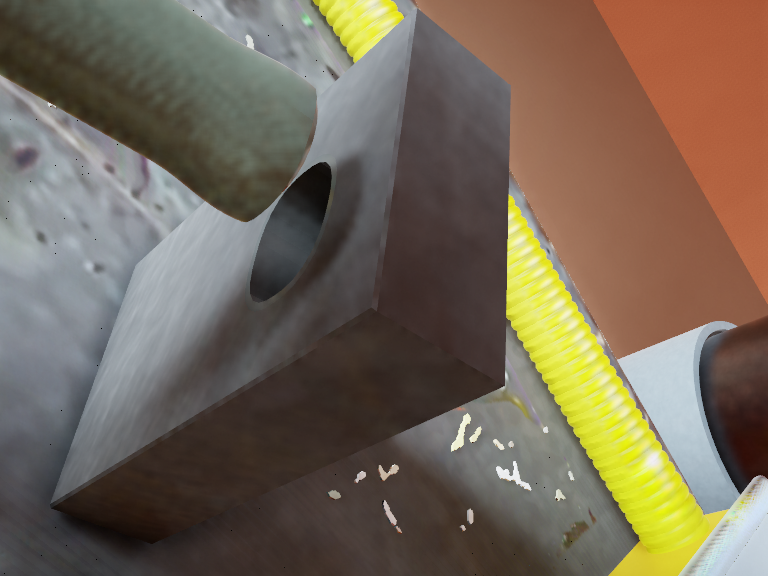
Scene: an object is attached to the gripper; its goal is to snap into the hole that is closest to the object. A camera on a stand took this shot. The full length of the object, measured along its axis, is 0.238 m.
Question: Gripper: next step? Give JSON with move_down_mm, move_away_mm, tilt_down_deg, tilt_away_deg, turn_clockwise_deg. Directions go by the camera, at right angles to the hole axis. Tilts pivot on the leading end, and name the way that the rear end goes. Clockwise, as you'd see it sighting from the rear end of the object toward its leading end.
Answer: {"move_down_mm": 9.8, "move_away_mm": 12.0, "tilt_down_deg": 0, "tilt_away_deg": 0, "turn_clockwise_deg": 0}

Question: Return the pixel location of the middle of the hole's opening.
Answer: (290, 230)

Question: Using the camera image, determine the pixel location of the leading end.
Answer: (284, 158)

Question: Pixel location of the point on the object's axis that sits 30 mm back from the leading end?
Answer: (113, 49)

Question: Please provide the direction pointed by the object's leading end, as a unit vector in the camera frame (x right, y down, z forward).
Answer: [0.76, 0.45, 0.47]

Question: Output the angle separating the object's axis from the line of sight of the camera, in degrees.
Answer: 72°

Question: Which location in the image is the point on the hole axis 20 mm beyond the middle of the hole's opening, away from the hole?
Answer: (193, 172)

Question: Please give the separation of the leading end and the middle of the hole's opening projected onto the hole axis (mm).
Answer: 12 mm

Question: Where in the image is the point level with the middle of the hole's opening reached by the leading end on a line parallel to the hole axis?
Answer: (342, 195)

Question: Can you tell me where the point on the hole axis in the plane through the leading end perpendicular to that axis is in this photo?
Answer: (235, 197)

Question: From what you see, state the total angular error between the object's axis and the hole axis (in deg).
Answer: 1°
